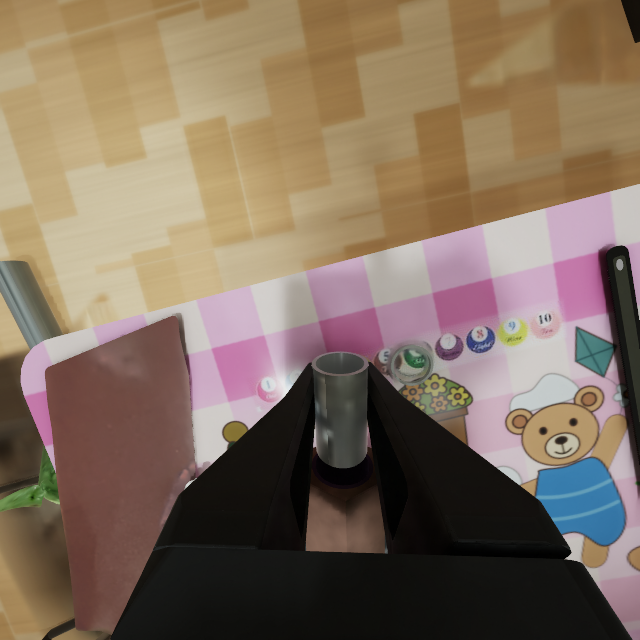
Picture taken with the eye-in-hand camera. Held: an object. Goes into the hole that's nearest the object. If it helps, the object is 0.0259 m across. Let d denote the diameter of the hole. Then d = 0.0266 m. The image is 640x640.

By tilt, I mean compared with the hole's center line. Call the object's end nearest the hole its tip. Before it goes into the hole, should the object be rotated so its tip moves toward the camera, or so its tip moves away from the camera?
It should be rotated so its tip moves toward the camera.

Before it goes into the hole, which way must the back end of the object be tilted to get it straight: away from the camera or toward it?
The back end must be tilted 8° away from the camera.

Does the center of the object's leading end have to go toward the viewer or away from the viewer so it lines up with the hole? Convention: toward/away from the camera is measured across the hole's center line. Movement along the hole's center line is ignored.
Toward

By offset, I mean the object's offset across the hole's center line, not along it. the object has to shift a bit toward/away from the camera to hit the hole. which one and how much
toward, 3.5 mm

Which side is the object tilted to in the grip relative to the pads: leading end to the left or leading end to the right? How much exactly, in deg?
0°

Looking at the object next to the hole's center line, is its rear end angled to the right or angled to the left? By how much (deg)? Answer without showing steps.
0°
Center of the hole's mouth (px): [342, 463]
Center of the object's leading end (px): [341, 446]
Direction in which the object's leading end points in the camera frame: [0.04, 0.97, 0.26]
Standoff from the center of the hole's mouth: 6.9 mm
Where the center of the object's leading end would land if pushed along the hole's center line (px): [341, 458]
